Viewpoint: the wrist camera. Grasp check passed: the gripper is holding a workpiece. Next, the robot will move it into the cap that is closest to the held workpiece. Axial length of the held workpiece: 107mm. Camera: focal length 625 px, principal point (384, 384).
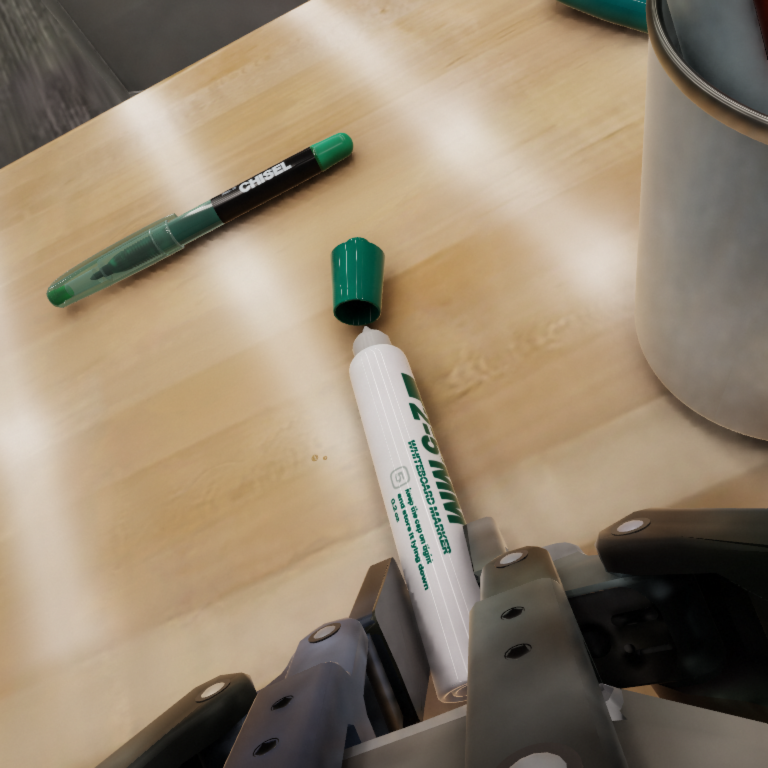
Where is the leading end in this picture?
(365, 327)
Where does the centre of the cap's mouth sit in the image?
(357, 312)
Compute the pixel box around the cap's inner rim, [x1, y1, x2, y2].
[335, 300, 378, 324]
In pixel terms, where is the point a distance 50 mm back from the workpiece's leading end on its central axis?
(407, 460)
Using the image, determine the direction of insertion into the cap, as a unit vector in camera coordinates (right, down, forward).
[-0.01, -0.88, 0.47]
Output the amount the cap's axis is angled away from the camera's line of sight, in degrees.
56°
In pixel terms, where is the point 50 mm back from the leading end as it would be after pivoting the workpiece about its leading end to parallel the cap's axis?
(364, 481)
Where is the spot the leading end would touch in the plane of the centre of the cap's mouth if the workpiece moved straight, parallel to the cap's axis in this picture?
(365, 313)
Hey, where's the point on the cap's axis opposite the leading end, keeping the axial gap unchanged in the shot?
(356, 326)
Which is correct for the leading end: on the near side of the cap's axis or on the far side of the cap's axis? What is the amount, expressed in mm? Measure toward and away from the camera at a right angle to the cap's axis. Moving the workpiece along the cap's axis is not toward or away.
far side, 0.3 mm
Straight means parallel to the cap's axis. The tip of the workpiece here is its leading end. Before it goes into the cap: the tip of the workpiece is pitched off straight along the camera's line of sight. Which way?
Away from the lens
